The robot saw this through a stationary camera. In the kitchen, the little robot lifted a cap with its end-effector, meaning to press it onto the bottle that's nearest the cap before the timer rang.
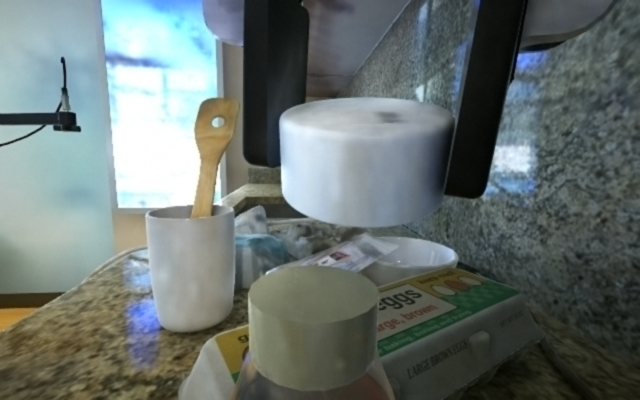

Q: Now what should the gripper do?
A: Swing the cap's top 20.1 degrees away from the camera, pivoting on its leading end. Move the cap 12 mm left. Then push it straight on.
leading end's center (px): (361, 185)
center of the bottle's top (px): (313, 288)
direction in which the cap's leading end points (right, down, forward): [0.03, 0.88, 0.47]
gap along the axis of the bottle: 29 mm
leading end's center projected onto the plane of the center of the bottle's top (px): (357, 289)
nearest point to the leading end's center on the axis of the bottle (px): (314, 184)
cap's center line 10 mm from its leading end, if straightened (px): (362, 146)
